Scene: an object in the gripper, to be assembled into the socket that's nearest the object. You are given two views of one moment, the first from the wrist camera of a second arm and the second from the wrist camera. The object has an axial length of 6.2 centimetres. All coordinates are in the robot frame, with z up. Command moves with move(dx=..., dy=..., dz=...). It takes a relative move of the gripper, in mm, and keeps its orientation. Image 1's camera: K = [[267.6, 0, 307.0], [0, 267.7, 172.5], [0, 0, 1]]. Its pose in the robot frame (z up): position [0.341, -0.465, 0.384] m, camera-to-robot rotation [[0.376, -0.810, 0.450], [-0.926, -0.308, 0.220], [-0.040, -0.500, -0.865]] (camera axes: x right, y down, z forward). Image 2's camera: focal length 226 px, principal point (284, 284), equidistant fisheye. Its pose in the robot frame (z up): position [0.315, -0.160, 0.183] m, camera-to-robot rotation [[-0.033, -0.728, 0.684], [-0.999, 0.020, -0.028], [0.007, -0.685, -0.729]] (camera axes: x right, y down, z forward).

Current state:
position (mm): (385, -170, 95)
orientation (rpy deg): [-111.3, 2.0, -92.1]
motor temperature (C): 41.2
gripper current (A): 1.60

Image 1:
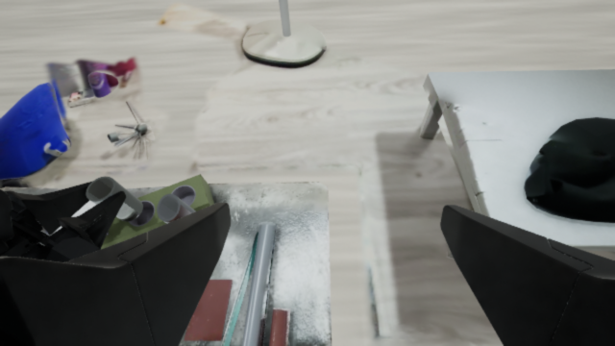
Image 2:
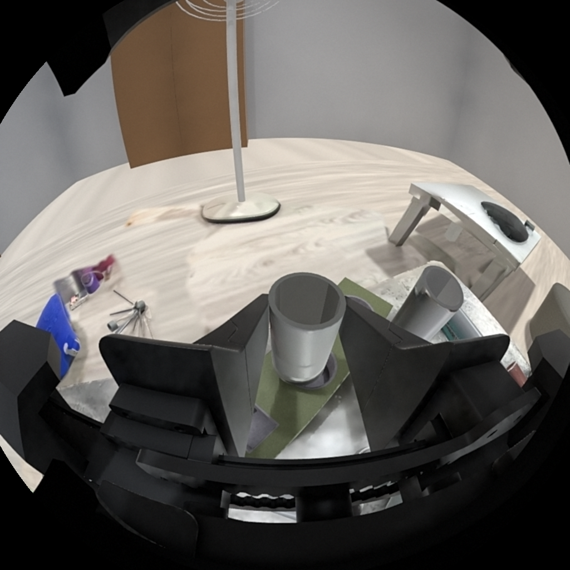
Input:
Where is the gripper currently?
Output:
(385, -170, 95)
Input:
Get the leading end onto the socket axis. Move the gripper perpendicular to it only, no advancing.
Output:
move(dx=3, dy=-9, dz=0)
